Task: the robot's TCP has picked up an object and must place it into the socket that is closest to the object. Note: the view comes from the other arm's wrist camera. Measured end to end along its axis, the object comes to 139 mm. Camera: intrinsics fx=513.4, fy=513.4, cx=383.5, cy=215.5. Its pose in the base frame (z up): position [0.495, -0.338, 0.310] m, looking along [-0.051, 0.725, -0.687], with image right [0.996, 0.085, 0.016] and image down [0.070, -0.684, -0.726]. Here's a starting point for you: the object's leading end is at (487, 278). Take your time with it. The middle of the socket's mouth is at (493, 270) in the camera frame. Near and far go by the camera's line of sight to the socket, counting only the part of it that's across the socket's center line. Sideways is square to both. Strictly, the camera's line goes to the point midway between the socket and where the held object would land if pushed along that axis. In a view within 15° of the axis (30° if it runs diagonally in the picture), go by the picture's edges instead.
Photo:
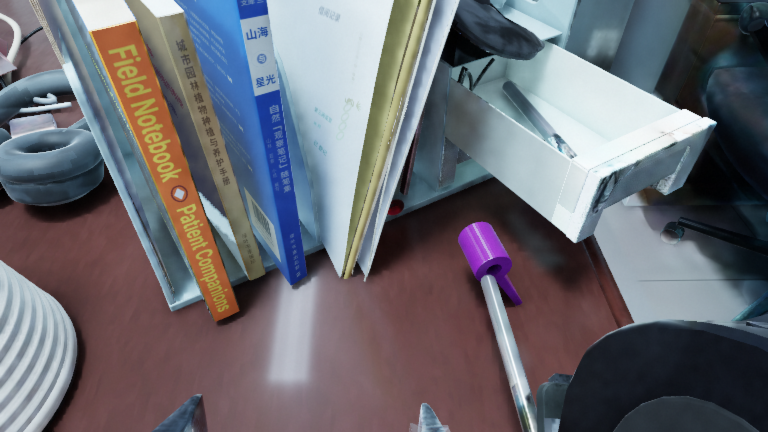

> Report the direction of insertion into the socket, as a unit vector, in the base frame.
[-0.33, 0.94, 0.00]
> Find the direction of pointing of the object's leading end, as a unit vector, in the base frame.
[-0.13, 0.99, -0.11]
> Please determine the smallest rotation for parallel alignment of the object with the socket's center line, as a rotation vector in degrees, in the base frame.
[6, 2, 12]
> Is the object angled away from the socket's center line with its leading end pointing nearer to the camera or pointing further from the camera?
further
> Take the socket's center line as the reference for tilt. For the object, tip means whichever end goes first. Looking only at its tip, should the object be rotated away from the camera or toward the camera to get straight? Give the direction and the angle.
Toward the camera, 10.9°
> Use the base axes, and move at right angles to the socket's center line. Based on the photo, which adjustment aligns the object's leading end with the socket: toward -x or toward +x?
+x
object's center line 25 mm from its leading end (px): (495, 306)
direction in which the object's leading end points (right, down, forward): [-0.05, -0.60, 0.80]
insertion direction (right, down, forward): [-0.25, -0.67, 0.70]
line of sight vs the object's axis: 46.0 deg
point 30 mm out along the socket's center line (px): (512, 305)
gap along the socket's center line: 4.4 mm
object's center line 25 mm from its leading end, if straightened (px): (502, 308)
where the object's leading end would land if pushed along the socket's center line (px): (484, 273)
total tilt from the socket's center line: 13.2 deg
